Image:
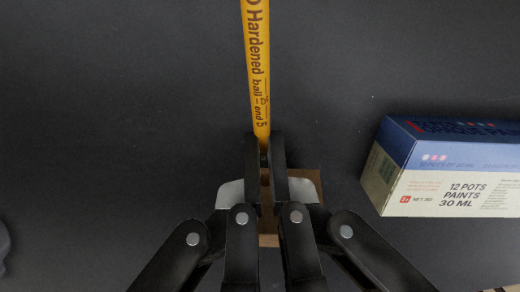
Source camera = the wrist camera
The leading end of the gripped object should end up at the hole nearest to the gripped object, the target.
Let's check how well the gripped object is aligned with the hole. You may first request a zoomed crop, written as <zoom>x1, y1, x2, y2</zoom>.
<zoom>210, 110, 310, 210</zoom>
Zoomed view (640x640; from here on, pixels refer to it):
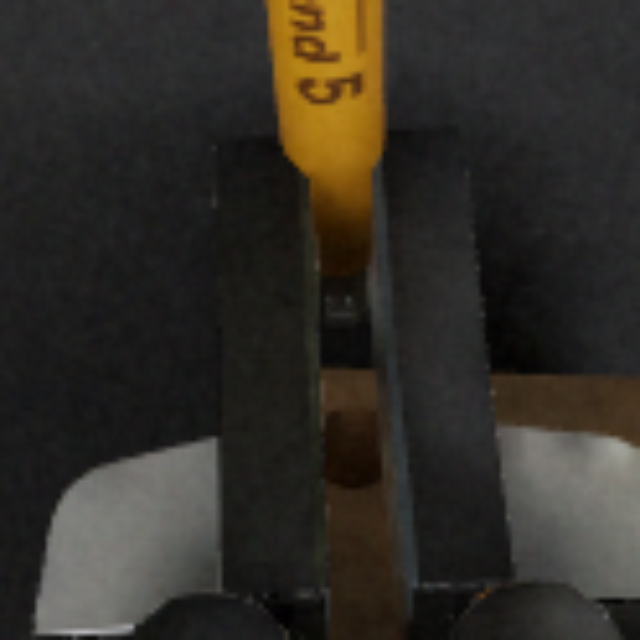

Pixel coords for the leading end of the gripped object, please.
[341, 306]

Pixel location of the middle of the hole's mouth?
[353, 447]

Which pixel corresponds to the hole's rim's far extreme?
[355, 406]

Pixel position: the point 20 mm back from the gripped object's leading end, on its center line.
[334, 177]

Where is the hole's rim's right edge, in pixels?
[398, 450]

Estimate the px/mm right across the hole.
9.4

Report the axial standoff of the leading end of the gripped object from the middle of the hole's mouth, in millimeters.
33

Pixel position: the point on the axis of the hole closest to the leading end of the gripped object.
[365, 288]

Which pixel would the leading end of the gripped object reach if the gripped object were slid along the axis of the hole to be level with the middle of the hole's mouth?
[333, 462]

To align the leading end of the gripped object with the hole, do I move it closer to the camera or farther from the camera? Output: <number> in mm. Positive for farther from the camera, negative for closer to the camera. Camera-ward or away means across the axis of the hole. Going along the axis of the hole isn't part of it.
2

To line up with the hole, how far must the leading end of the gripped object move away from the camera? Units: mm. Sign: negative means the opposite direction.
2

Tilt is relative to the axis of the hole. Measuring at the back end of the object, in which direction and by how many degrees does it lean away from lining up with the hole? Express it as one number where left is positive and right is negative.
+3.2°

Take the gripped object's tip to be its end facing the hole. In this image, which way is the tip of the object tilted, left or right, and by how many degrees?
Right, 3.2 degrees

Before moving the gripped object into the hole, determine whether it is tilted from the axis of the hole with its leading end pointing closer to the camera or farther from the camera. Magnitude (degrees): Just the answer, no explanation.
0.8 degrees farther

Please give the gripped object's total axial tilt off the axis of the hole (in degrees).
3.3
